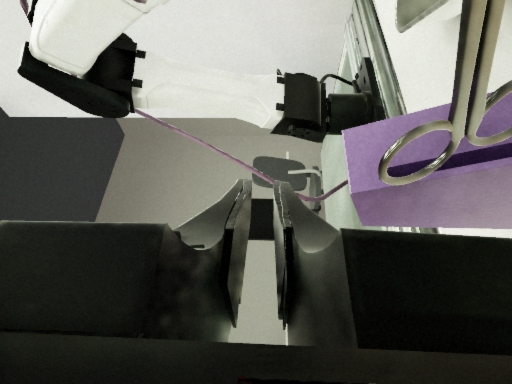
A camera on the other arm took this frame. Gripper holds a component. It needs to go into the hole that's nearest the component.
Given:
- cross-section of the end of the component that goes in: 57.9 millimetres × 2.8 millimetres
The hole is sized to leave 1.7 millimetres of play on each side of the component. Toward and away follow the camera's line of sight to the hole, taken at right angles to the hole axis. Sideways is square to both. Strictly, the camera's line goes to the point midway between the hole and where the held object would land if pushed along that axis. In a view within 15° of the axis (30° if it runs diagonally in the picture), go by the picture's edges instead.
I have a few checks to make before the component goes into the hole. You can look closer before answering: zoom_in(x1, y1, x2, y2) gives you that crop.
zoom_in(222, 0, 512, 290)
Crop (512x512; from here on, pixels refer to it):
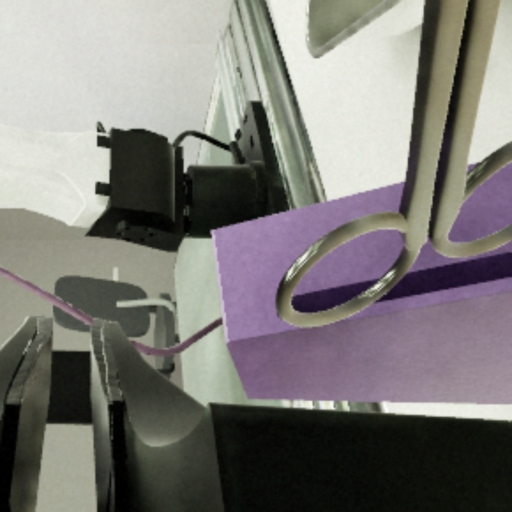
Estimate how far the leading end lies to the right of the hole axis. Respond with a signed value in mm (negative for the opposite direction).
-0.5
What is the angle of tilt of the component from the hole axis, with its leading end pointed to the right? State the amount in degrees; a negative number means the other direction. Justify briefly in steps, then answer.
Leading end at (419, 279)
50 mm back along its center line: (448, 86)
If it were straight, that would be at (443, 73)
The difference has a component of 6.9 px to the right
At about 8.78 px/mm, that's 6.9 / 8.78 = 0.8 mm
Its tail end leans asin(0.8 / 50) = 1° that way, so its leading end points to the left
=> -1
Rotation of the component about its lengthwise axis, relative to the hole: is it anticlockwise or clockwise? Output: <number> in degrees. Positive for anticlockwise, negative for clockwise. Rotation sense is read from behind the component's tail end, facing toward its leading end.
18
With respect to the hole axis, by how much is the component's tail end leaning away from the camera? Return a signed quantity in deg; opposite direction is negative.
-3
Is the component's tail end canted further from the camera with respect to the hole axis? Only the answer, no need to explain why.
no
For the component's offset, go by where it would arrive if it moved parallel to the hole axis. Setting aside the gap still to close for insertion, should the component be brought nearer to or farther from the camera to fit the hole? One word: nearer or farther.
farther
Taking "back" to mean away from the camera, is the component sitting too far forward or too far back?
too far forward
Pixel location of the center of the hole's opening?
(421, 281)
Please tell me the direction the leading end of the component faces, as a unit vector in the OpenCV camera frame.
[0.42, 0.44, 0.79]
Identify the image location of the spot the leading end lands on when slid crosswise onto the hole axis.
(424, 258)
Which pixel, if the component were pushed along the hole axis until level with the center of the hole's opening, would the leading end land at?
(416, 302)
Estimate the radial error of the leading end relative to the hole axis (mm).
5.4 mm
